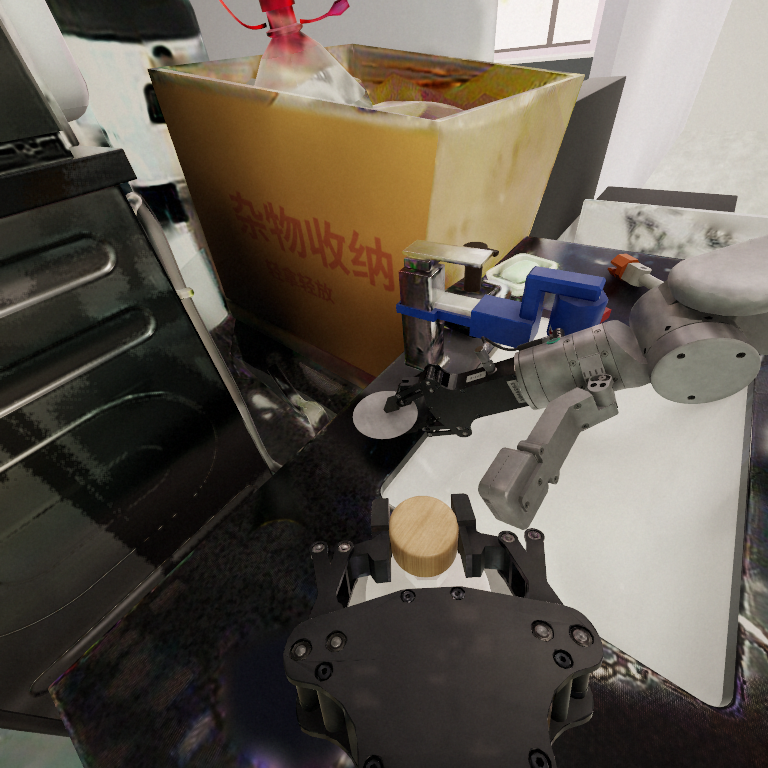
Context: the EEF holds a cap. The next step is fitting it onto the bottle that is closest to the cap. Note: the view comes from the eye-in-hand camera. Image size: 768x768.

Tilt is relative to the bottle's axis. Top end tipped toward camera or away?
away
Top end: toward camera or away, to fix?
toward
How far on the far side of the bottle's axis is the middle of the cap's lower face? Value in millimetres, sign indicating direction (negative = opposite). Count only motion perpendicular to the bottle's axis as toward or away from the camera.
-7
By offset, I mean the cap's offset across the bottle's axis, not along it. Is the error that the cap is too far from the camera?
No
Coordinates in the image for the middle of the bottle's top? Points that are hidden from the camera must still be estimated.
(425, 556)
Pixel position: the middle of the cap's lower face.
(423, 544)
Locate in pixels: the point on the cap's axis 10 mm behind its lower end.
(423, 532)
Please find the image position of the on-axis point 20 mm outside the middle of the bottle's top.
(424, 539)
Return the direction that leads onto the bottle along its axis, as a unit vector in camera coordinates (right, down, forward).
[0.10, 0.73, 0.67]
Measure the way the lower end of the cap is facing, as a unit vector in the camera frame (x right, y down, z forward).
[0.08, 0.80, 0.59]
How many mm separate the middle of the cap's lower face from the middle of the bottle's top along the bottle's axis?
30 mm
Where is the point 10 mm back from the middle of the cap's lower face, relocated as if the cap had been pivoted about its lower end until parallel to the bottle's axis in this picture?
(423, 534)
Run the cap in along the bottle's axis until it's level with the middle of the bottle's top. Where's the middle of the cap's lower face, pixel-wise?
(425, 570)
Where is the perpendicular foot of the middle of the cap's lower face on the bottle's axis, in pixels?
(424, 529)
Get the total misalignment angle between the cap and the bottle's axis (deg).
6
